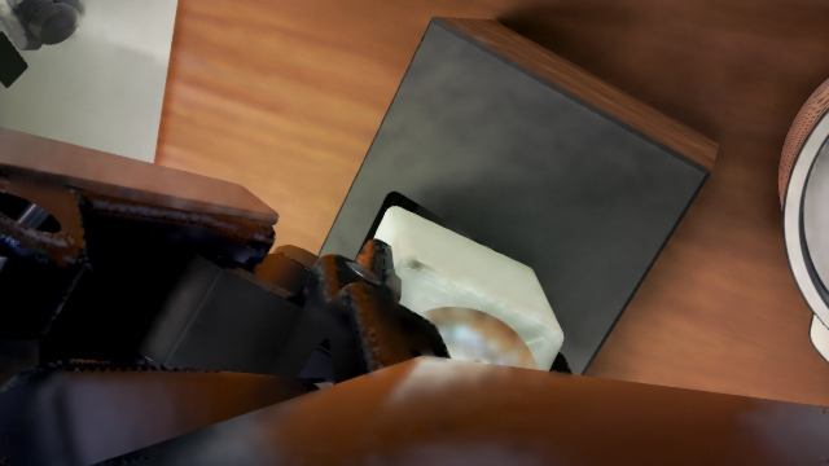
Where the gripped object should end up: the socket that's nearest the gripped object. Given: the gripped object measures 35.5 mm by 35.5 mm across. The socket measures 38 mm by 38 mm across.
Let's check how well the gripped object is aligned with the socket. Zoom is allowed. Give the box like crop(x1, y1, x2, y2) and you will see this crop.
crop(210, 46, 630, 466)
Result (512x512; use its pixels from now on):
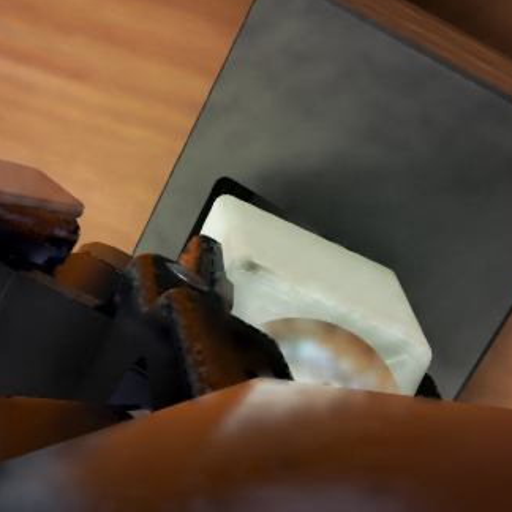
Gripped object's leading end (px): [268, 321]
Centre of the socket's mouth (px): [261, 308]
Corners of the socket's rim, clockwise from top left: [220, 171], [396, 277], [302, 441], [138, 336]
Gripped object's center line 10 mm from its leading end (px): [271, 332]
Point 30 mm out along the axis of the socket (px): [203, 356]
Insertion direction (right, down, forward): [0.33, -0.20, 0.92]
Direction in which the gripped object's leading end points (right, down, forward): [-0.04, -0.11, 0.99]
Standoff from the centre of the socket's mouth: 10 mm
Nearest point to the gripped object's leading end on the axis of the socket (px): [244, 322]
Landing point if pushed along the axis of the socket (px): [284, 306]
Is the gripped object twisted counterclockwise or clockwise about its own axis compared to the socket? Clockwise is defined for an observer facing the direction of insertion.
Counterclockwise
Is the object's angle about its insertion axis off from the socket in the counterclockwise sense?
Yes.
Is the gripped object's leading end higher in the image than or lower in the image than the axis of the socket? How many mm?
Higher, 1 mm
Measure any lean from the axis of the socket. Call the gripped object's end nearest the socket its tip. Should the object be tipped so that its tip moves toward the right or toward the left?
Its tip should move toward the right.
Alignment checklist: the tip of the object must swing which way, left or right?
right
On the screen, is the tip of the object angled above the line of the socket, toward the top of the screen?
No
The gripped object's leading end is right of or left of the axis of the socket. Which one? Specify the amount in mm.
Right, 4 mm
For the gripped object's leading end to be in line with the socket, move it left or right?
Left
